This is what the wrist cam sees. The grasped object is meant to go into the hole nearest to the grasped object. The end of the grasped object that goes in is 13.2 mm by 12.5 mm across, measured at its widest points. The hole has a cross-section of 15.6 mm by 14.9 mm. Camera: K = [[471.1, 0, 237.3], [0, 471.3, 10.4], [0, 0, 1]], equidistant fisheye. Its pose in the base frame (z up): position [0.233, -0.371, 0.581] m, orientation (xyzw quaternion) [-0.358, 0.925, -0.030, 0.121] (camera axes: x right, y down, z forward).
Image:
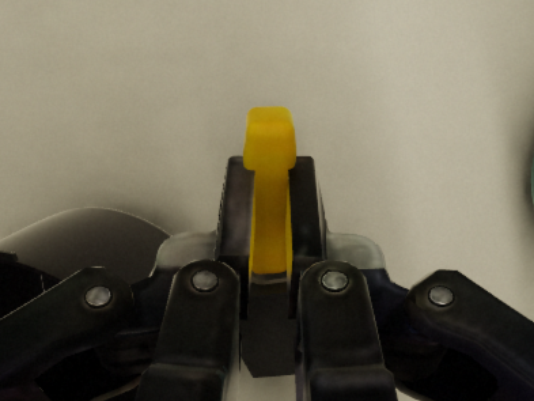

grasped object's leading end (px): [268, 263]
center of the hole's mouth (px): [277, 261]
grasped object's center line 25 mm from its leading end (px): [269, 204]
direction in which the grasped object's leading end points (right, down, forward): [0.03, 0.95, 0.32]
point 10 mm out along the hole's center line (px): [269, 239]
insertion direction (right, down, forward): [0.28, 0.93, 0.24]
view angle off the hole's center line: 45°
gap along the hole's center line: 1.6 mm
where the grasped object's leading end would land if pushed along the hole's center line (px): [269, 267]
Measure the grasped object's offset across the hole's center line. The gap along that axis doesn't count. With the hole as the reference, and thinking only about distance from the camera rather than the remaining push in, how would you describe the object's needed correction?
Further from the camera
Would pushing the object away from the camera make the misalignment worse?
No
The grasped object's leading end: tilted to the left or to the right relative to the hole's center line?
left
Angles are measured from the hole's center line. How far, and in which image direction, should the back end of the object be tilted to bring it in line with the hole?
13° to the left
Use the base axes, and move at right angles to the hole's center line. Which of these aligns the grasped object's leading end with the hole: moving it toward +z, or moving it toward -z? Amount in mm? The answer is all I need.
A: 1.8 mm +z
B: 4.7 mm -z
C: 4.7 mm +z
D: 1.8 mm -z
D
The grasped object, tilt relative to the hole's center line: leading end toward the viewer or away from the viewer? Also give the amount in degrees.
away, 7°
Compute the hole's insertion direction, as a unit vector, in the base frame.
[-0.75, 0.51, -0.42]
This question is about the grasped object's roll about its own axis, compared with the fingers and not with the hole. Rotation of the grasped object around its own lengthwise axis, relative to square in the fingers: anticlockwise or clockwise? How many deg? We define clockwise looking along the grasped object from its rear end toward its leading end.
anticlockwise, 2°
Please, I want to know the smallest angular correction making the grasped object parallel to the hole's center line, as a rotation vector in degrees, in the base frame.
[-4, 6, 13]
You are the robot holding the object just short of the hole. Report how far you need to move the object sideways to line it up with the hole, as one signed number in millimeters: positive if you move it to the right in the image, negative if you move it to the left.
+2.9 mm
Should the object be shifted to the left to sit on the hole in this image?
No
